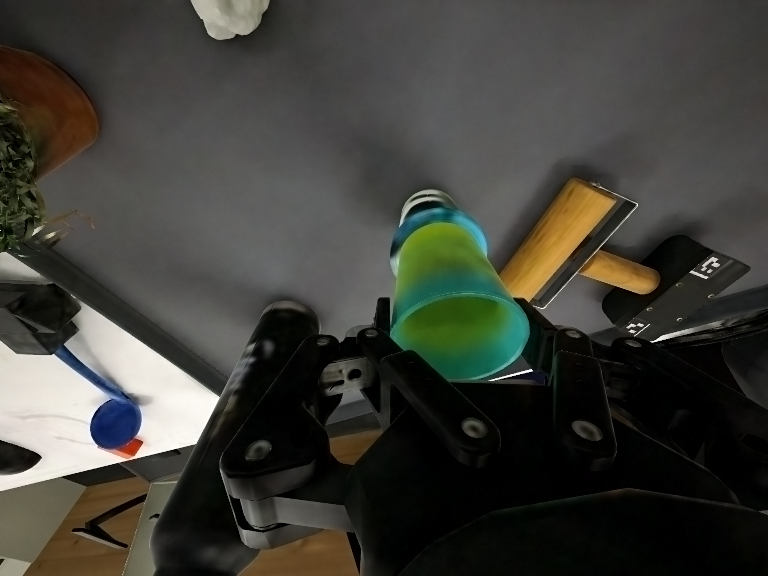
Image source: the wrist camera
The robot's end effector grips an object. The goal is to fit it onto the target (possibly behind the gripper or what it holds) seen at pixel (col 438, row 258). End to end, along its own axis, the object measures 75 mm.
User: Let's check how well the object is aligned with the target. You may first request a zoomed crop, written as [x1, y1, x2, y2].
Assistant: [300, 80, 630, 410]
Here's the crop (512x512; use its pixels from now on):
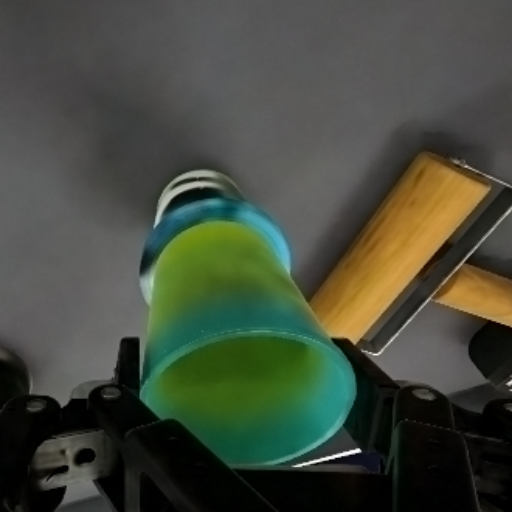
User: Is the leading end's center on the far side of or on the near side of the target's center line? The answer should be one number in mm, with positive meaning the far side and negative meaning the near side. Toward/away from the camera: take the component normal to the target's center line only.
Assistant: -14.4
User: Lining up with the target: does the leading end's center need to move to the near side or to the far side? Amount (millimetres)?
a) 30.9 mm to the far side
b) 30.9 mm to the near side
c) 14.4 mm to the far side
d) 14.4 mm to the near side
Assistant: c
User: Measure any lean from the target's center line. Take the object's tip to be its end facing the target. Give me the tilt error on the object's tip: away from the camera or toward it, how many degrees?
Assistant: Toward the camera, 2°
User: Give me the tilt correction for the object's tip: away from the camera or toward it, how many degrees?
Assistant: Away from the camera, 2°
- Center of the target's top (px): [214, 277]
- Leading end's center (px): [214, 272]
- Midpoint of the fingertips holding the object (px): [227, 355]
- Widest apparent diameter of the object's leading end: 120 px
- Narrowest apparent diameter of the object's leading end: 97 px
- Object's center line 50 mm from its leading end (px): [231, 353]
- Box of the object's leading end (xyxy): [155, 219, 274, 317]
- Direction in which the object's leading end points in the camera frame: [0.02, -0.64, 0.77]
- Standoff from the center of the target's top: 18.1 mm
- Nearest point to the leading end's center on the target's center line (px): [219, 299]
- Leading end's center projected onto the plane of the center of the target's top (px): [209, 252]
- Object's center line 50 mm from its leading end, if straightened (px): [231, 349]
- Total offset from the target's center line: 14.4 mm
